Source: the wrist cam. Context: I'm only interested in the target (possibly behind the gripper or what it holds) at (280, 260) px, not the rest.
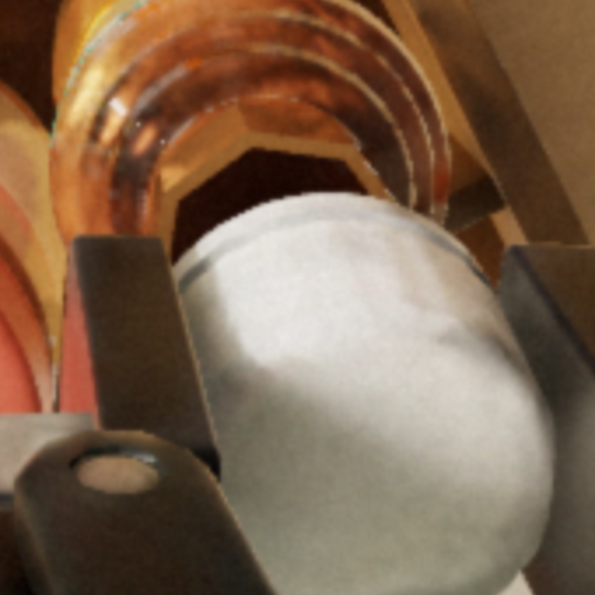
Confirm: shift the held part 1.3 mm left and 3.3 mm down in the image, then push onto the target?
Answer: Not yet. That move goes the wrong way. Swing the held part's rear end 4.2 degrees left and 9.4 degrees up in the image, pivoting on its leading end. Move the held part 1.3 mm left and 3.3 mm up in the image. Then guide it straight on.
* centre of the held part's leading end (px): x=319, y=366
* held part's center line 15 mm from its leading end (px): x=354, y=454
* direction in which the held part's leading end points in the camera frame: [0.00, -0.31, 0.95]
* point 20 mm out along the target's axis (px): x=301, y=316

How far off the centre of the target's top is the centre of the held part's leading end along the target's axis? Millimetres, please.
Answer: Can't tell exactly when looking along the axis: roughly 20 to 41 mm. A side view would help.
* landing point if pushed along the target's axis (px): x=294, y=297
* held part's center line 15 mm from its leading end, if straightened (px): x=340, y=422
